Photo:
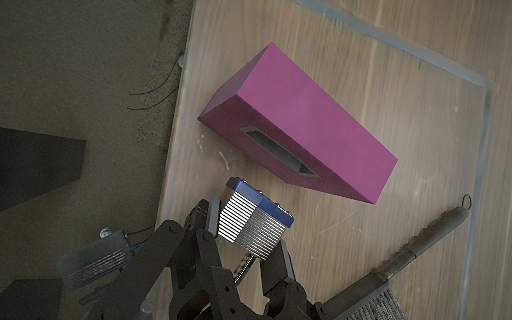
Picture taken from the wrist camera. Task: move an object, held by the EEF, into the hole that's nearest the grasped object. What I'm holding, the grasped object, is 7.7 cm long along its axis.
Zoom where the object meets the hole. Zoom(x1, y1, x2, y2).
zoom(140, 100, 330, 290)
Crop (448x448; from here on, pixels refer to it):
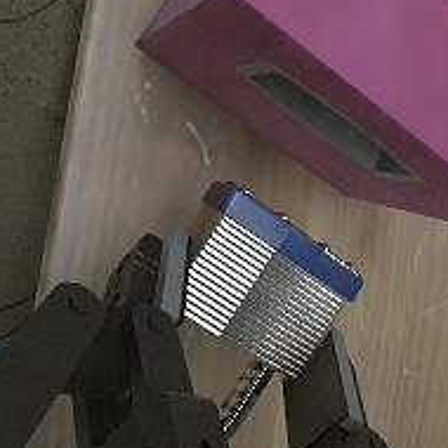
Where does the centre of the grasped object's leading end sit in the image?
[294, 223]
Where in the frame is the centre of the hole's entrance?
[330, 125]
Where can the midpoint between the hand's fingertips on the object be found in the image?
[239, 307]
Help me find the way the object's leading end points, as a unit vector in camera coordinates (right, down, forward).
[0.55, -0.82, 0.16]
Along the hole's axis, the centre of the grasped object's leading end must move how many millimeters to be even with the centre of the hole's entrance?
32 mm
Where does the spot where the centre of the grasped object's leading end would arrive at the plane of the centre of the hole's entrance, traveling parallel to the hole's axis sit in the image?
[347, 135]
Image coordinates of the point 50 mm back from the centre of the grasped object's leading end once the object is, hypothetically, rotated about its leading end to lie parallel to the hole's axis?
[204, 372]
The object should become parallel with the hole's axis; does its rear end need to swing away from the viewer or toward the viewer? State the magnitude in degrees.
toward, 1°
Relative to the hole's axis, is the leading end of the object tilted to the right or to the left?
right
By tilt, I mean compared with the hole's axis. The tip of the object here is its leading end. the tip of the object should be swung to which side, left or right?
left
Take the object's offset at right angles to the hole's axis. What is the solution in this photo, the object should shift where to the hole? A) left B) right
A
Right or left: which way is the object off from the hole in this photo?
It's off to the right.
